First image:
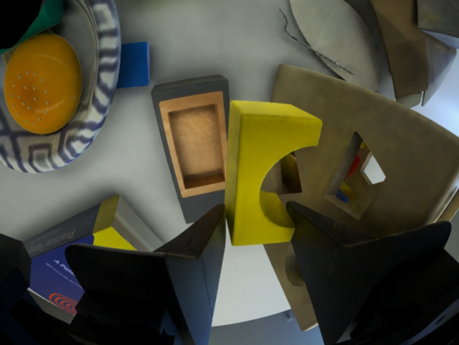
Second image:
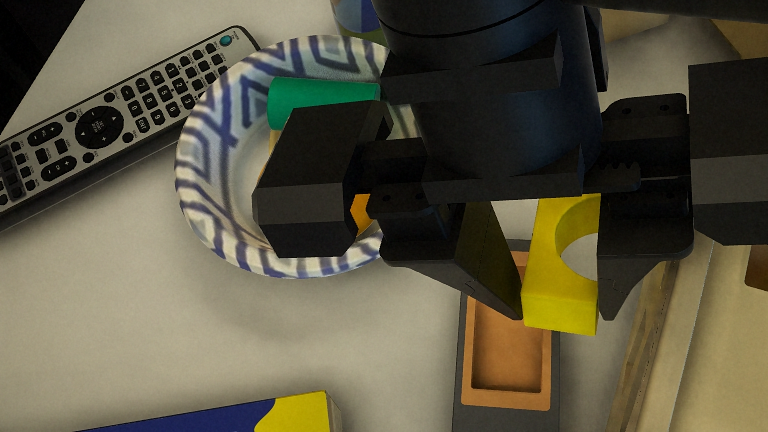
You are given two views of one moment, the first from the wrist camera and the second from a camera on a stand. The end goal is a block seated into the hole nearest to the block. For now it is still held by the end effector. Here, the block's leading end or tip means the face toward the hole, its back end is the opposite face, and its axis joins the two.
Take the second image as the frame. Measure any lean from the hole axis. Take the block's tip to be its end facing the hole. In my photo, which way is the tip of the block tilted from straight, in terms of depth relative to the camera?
Toward the camera
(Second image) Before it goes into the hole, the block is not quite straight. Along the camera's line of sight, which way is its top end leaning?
Away from the camera
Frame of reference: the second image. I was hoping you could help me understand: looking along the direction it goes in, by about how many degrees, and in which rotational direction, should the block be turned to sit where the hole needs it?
8° counterclockwise
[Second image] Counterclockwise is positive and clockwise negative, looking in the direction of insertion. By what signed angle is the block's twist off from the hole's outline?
-8°
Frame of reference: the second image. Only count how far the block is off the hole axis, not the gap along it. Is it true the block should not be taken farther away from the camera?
Yes
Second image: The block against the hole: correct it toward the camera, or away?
toward the camera
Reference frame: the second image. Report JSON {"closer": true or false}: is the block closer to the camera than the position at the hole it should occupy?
{"closer": false}
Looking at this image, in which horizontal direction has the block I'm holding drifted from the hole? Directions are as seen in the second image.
To the right.
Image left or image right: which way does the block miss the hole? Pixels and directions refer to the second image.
Image right
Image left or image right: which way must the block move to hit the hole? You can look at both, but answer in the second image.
Image left
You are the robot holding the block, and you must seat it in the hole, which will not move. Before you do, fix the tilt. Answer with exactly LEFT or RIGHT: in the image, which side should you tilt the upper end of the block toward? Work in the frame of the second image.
RIGHT
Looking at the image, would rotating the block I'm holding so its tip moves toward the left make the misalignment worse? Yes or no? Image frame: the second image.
No
